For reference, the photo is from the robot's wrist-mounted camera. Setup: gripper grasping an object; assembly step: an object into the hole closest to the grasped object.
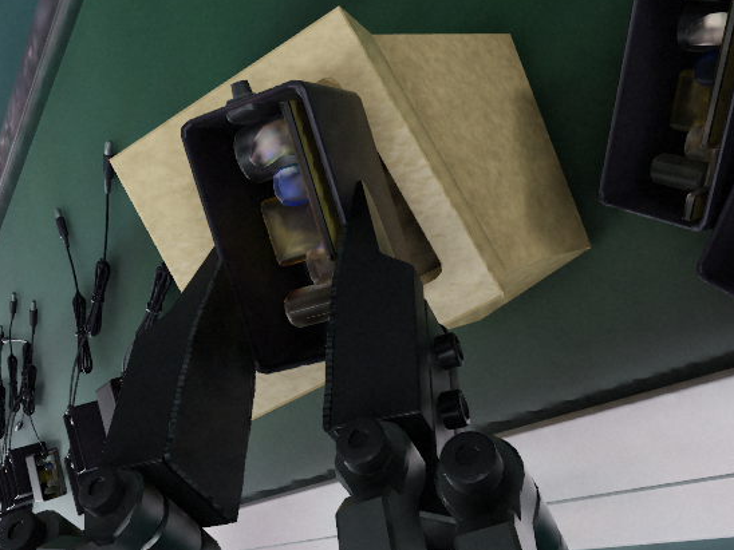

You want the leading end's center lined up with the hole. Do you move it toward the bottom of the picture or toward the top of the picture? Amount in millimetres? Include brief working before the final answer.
Leading end at (338, 212), hole at (335, 202)
Gap along the axis ≈ 1.3 mm
Pushed straight in, it lands at (339, 211)
Its miss has a component of 8.8 px toward the bottom of the picture
Scale that way ≈ 4.35 px/mm
Offset = 8.8 / 4.35 = 2.0 mm
Final answer: up, 2.0 mm
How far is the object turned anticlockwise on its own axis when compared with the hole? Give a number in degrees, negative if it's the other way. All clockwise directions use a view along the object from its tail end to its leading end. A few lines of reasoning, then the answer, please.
Across its leading end, its midline runs from (305, 108) to (370, 315)
Matched to the hole, that would run from (285, 118) to (391, 308)
So it's rolled about 12° clockwise
Final answer: -12
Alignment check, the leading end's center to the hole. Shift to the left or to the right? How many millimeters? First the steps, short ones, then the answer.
Leading end at (338, 212), hole at (335, 202)
Gap along the axis ≈ 1.3 mm
Pushed straight in, it lands at (339, 211)
Its miss has a component of 4.3 px to the right
Scale that way ≈ 4.28 px/mm
Offset = 4.3 / 4.28 = 1.0 mm
Final answer: left, 1.0 mm
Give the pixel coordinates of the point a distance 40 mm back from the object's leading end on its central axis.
(277, 232)
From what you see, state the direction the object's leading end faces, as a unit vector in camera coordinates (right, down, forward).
[0.35, -0.12, 0.93]
